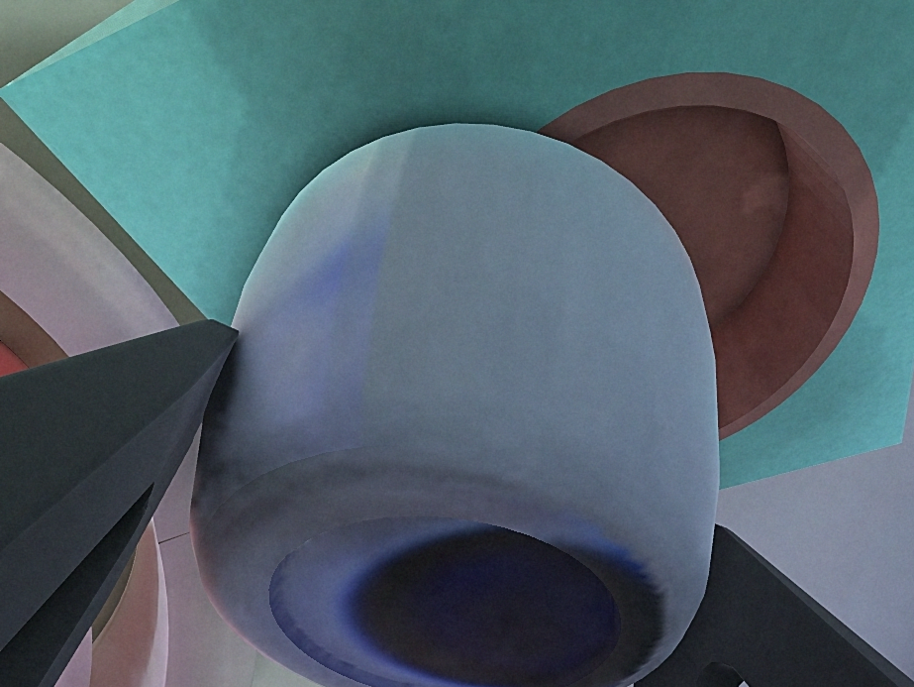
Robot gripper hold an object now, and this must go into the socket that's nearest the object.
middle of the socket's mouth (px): (636, 333)
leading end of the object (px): (470, 368)
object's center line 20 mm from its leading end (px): (455, 478)

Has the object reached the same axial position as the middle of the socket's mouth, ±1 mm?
no
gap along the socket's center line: 10 mm
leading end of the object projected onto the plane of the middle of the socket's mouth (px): (468, 323)

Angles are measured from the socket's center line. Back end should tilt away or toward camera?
away

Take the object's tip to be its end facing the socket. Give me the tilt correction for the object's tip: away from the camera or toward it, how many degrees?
Toward the camera, 4°

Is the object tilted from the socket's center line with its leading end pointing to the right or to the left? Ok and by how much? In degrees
6 degrees right

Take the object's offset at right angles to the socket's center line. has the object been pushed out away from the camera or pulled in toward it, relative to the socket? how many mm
pulled in toward the camera, 9 mm

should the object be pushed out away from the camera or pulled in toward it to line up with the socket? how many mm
pushed out away from the camera, 9 mm
